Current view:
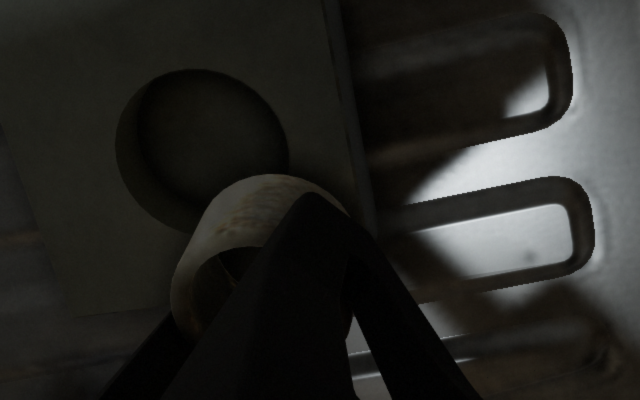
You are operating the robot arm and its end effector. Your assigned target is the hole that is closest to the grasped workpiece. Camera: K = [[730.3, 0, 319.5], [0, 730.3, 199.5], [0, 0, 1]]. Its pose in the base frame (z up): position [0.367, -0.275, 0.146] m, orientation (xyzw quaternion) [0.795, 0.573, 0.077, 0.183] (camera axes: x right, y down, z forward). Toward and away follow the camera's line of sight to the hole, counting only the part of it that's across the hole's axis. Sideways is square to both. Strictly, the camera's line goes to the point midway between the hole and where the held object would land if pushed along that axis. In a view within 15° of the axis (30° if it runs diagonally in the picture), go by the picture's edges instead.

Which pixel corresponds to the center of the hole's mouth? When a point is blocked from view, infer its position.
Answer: [201, 156]
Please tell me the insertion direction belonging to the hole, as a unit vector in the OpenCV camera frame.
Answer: [0.09, -0.38, 0.92]
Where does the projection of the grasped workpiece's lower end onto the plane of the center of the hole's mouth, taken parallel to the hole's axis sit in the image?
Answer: [280, 240]
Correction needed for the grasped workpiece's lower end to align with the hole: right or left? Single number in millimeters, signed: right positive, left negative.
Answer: -19.5
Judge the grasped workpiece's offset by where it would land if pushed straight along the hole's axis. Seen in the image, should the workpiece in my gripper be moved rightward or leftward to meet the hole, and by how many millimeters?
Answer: Leftward, 19.5 mm
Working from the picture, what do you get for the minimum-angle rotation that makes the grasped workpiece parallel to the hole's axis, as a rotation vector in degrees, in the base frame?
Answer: [-3, -5, 0]
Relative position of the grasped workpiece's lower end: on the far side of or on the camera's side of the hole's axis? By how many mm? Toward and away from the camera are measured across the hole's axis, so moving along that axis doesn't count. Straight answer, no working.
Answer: Far side, 8.2 mm
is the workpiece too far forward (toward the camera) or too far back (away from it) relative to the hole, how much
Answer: too far back, 8.2 mm
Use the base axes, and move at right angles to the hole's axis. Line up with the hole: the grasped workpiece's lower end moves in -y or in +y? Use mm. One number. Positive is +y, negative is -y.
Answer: -7.7
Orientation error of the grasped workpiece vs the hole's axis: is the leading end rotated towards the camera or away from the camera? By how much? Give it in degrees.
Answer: Towards, 6°
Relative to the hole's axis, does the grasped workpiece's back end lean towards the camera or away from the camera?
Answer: Away
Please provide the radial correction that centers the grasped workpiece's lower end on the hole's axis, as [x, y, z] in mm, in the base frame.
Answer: [-19.7, -7.7, 0.0]
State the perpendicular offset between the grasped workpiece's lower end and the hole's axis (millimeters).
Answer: 21.2 mm
